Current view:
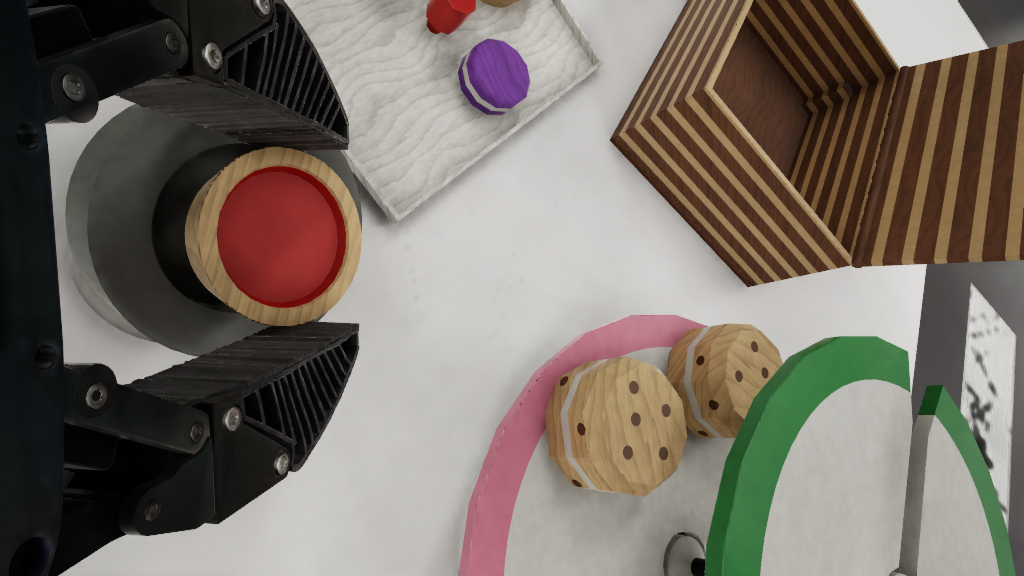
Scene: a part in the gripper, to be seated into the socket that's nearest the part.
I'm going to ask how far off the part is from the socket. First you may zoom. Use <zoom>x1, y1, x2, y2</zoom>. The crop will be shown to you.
<zoom>20, 80, 370, 430</zoom>
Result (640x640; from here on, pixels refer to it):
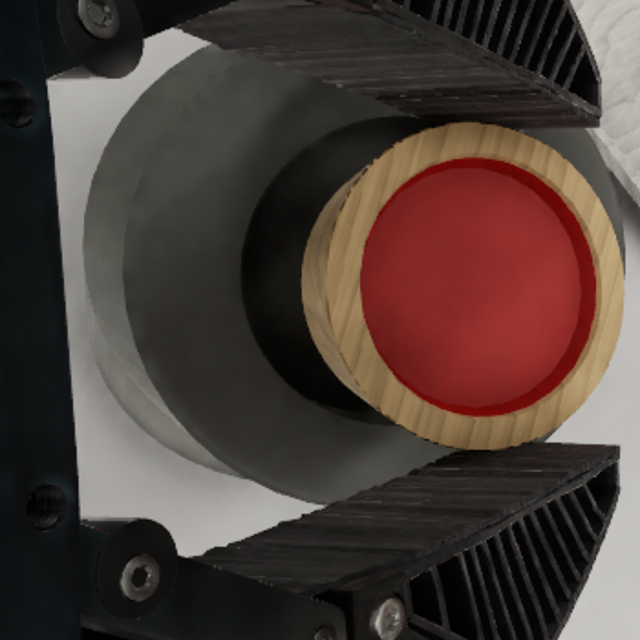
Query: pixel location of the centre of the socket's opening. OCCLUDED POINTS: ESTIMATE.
(412, 274)
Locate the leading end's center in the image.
(436, 288)
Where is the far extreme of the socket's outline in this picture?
(544, 323)
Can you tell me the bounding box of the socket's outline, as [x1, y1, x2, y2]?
[240, 116, 554, 424]
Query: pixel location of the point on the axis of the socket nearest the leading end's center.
(435, 283)
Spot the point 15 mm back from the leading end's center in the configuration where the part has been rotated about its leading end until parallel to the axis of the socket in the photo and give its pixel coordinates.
(476, 303)
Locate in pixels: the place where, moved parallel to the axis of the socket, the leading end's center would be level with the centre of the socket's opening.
(413, 280)
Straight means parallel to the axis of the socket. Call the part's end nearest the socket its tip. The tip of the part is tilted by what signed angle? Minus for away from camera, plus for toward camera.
+2°
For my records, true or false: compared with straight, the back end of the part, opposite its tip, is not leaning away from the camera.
False
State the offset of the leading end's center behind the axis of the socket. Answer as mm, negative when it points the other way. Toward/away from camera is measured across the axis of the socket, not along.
0.4
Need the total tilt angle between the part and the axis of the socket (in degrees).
11 deg
